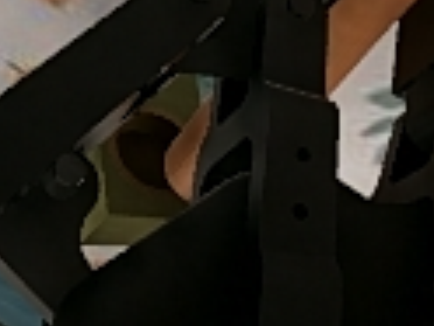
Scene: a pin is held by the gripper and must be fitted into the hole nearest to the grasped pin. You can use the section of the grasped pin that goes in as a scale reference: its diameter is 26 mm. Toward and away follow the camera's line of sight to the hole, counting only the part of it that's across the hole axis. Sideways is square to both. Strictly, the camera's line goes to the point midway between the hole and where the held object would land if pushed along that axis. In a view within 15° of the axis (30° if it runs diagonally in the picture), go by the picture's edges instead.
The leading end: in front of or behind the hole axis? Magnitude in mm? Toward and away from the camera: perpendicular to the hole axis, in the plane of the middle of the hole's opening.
2.1 mm in front
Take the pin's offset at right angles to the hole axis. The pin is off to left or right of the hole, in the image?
Right
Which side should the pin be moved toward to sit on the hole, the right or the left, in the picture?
left
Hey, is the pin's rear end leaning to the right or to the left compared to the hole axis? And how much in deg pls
3.7° left
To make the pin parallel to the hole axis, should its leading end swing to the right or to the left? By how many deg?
3.7° left
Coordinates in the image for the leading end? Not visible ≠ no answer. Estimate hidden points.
(199, 173)
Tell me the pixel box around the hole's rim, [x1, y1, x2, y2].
[116, 112, 195, 190]
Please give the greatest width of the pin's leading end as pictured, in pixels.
79
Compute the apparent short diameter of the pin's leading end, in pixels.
61
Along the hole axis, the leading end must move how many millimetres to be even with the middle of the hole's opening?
9.4 mm
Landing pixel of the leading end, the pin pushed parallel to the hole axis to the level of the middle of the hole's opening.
(186, 185)
